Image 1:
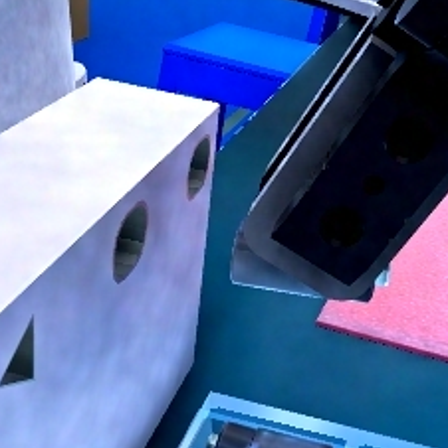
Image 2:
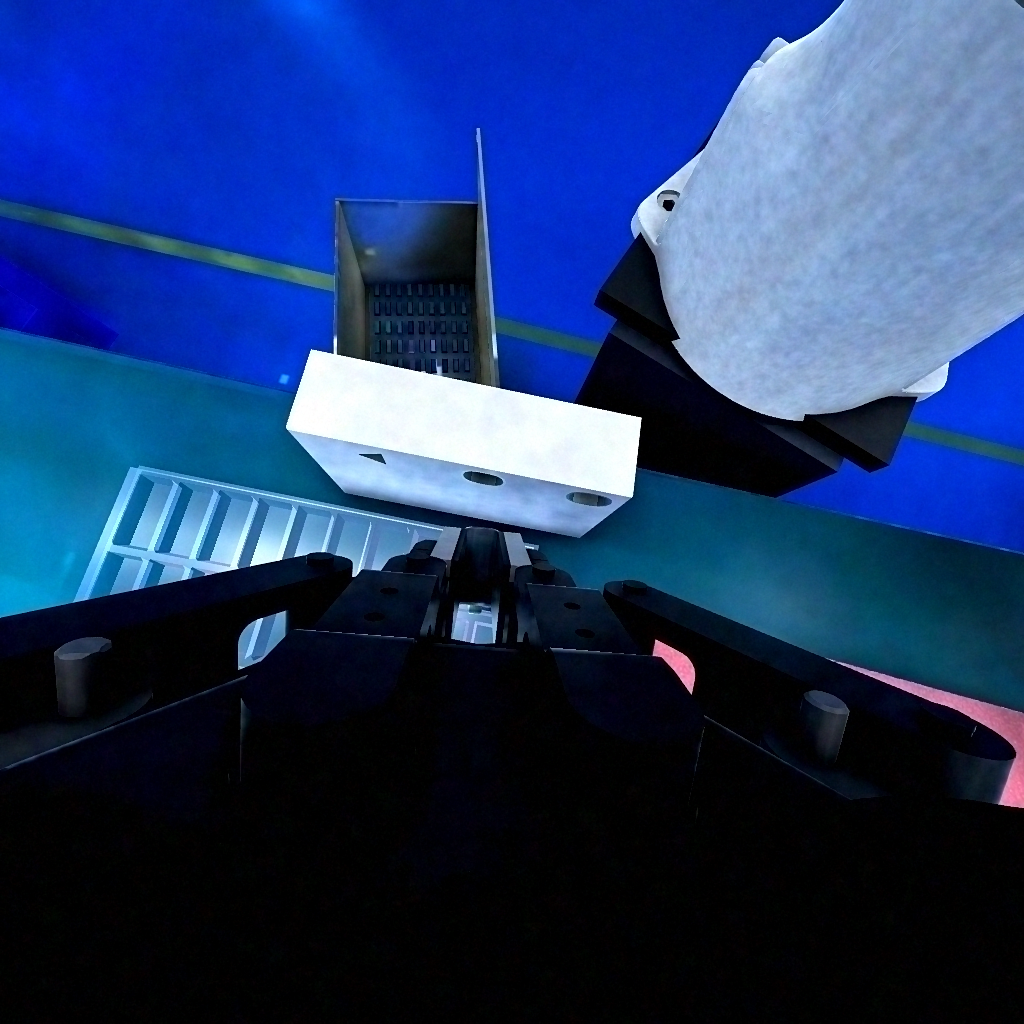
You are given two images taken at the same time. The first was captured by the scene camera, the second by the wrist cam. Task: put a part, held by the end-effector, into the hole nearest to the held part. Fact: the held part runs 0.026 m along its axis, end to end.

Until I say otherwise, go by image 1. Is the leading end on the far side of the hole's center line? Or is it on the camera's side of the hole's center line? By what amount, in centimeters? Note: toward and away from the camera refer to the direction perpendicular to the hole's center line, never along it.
far side, 0.2 cm
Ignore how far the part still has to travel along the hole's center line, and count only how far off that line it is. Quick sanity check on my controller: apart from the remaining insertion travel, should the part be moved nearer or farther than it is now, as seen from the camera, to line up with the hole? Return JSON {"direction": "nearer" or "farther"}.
{"direction": "nearer"}
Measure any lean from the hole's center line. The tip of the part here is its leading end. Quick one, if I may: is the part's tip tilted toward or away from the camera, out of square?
Toward
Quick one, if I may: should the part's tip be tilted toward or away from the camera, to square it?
Away
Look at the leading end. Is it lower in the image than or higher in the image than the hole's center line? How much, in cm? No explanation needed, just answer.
higher, 0.3 cm
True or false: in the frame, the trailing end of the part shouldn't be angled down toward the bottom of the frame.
False
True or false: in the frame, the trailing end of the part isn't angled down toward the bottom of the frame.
True
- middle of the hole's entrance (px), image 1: [131, 241]
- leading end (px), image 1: [236, 249]
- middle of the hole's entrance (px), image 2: [483, 478]
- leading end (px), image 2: [482, 530]
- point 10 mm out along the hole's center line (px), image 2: [477, 507]
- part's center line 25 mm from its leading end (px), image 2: [474, 609]
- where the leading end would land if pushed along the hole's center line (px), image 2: [492, 479]
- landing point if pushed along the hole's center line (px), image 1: [138, 226]
